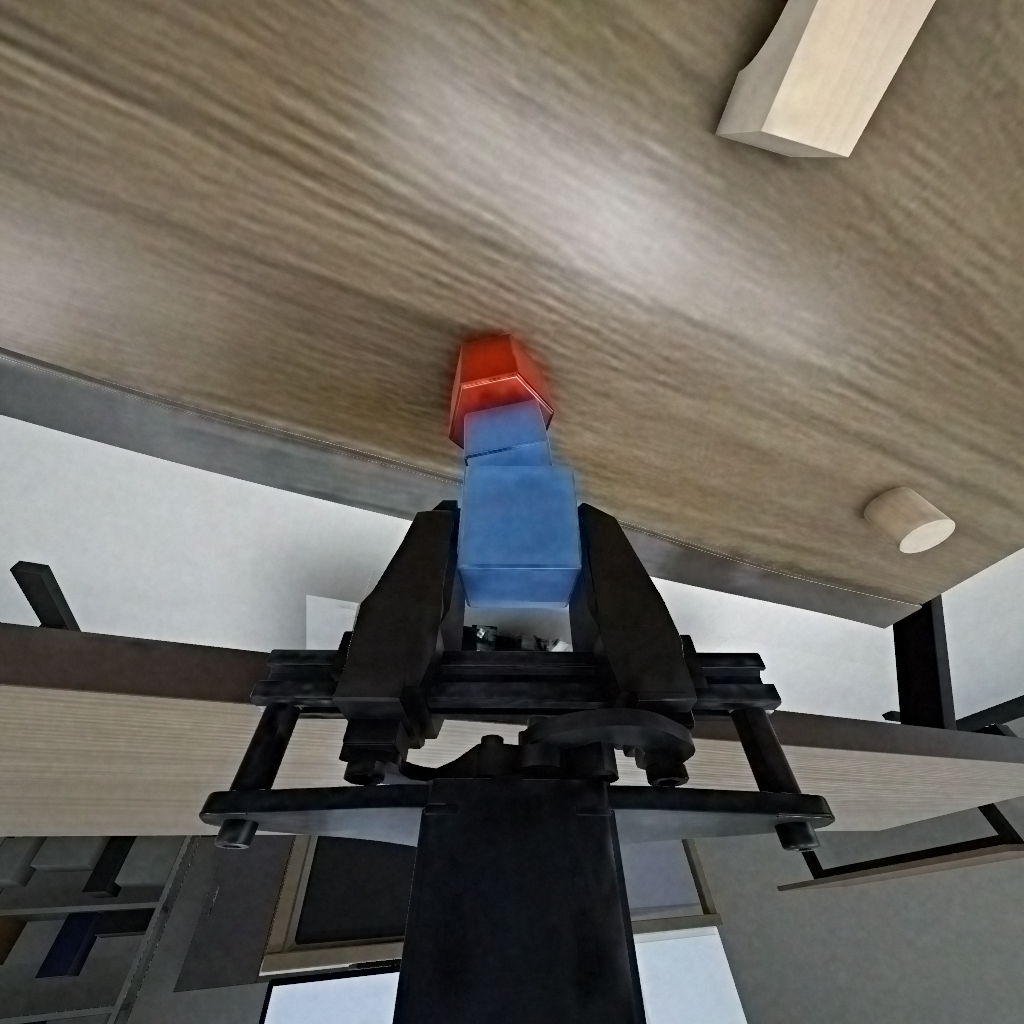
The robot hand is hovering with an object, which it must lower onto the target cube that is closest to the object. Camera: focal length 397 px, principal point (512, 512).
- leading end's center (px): (517, 496)
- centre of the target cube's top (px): (513, 484)
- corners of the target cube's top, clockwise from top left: (461, 456), (549, 439), (559, 509), (483, 523)
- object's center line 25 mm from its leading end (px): (518, 575)
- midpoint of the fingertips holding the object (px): (517, 534)
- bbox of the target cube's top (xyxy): [461, 439, 559, 523]
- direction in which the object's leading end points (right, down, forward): [0.01, -0.86, 0.52]
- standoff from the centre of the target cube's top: 16 mm
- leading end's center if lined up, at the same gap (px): (517, 516)
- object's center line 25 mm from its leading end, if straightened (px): (526, 559)
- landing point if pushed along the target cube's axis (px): (513, 464)
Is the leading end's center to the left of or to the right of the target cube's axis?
right
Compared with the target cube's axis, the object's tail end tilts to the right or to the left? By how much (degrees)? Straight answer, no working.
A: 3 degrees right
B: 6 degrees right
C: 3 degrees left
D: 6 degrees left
D
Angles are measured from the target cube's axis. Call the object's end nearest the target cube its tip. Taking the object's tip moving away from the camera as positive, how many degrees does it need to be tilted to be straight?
17°
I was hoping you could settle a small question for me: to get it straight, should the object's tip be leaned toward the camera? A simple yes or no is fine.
No
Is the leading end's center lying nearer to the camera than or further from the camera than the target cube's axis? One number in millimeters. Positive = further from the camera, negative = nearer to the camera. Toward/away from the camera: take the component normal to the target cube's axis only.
-8
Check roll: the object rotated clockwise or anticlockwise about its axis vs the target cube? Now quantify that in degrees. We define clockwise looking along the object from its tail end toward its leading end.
clockwise, 10 degrees
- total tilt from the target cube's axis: 18 degrees
